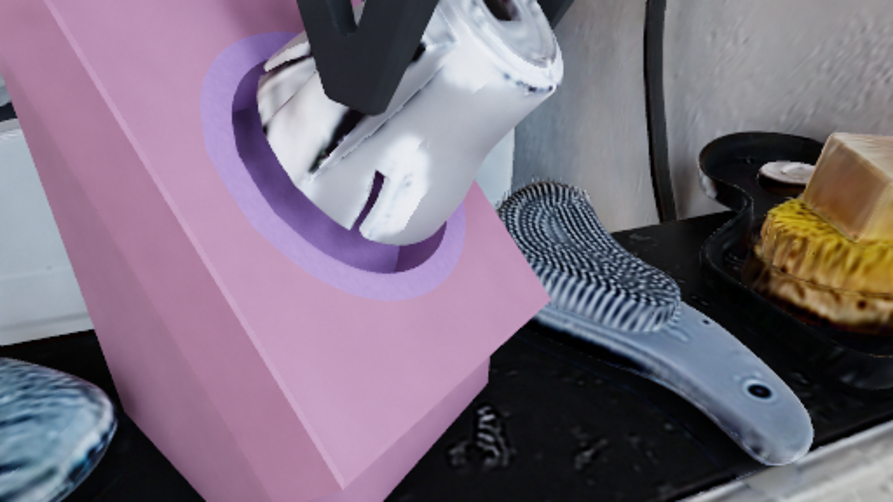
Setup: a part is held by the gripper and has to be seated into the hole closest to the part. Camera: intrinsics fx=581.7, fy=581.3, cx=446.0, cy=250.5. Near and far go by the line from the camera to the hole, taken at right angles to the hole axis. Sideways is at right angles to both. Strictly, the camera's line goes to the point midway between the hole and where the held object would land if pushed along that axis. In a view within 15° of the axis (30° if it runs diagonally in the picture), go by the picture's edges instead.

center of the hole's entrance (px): [354, 158]
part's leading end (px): [364, 142]
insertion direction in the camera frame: [-0.64, 0.43, 0.64]
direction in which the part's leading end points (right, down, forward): [-0.66, 0.42, 0.62]
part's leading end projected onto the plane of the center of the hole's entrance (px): [361, 144]
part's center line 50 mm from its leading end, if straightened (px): [484, 21]

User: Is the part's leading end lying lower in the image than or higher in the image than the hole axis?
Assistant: higher

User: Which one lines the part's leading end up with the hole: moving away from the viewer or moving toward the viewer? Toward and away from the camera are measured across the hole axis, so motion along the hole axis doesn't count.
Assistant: toward

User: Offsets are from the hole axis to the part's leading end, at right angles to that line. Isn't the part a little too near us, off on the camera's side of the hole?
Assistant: No

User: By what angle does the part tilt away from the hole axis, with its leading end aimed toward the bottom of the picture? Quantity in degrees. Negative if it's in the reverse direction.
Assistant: -1
